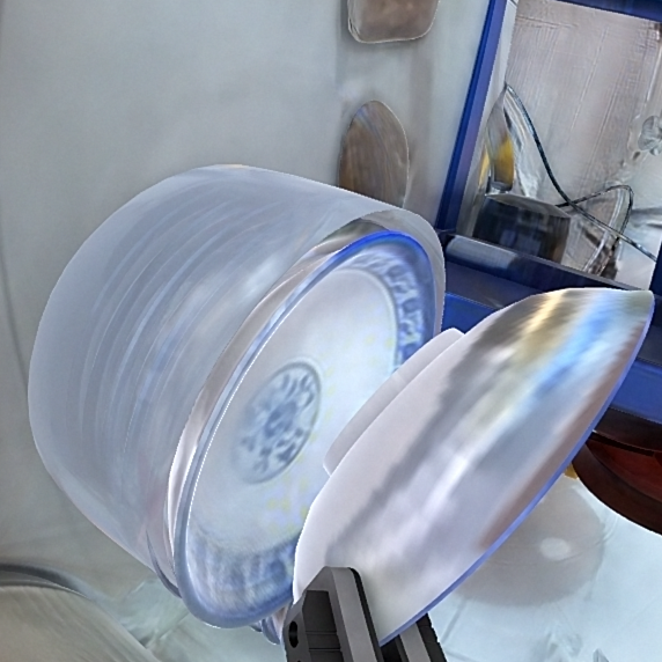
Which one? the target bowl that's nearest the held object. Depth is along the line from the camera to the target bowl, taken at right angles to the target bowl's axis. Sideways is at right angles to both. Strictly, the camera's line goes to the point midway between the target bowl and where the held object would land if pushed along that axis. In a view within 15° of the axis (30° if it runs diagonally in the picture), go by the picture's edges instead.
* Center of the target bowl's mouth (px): (340, 446)
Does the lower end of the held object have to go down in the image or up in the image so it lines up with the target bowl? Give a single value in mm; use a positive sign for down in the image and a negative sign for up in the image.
+25.1
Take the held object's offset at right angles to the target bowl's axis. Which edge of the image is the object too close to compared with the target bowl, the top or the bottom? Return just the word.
top
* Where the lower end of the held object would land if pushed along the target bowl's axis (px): (353, 383)
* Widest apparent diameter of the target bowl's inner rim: 409 px
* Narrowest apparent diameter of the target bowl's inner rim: 170 px
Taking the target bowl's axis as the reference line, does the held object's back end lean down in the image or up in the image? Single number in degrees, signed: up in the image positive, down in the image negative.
-18
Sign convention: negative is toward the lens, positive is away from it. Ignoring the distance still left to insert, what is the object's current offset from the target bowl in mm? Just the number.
-17.5
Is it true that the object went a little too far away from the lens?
No
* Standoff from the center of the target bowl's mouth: 17.3 mm
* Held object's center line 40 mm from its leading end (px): (474, 472)
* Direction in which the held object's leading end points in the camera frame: [-0.73, -0.58, 0.36]
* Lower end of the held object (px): (392, 400)
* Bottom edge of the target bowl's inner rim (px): (254, 613)
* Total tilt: 20°
